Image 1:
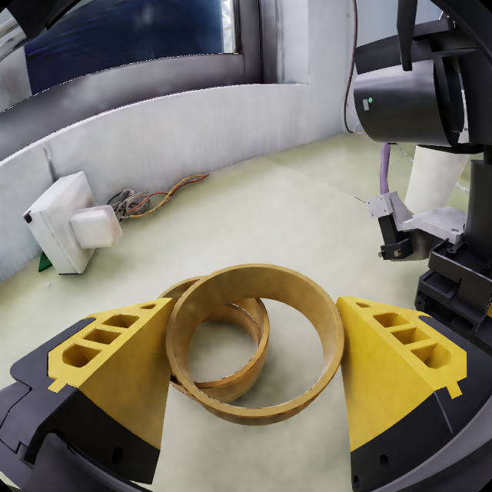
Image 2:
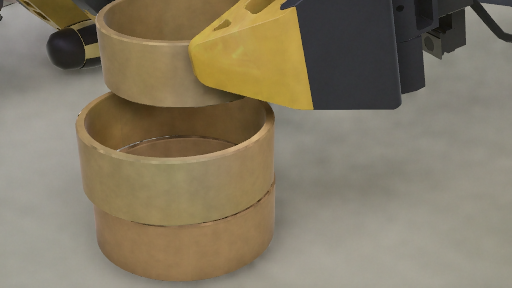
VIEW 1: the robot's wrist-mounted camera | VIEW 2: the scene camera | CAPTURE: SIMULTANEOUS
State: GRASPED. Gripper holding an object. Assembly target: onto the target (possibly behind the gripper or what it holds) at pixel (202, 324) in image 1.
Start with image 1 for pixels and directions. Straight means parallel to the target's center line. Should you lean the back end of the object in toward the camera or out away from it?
toward
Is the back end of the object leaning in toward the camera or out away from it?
away
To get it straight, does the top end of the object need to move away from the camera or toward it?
Toward
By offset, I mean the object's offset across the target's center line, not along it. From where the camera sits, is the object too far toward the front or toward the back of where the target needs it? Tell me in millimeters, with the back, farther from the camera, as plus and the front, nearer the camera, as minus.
-23.5 mm
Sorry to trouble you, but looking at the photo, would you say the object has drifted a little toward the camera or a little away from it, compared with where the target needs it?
toward
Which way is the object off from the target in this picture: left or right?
right
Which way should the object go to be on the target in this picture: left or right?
left
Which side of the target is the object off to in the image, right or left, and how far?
Right, 21.2 mm
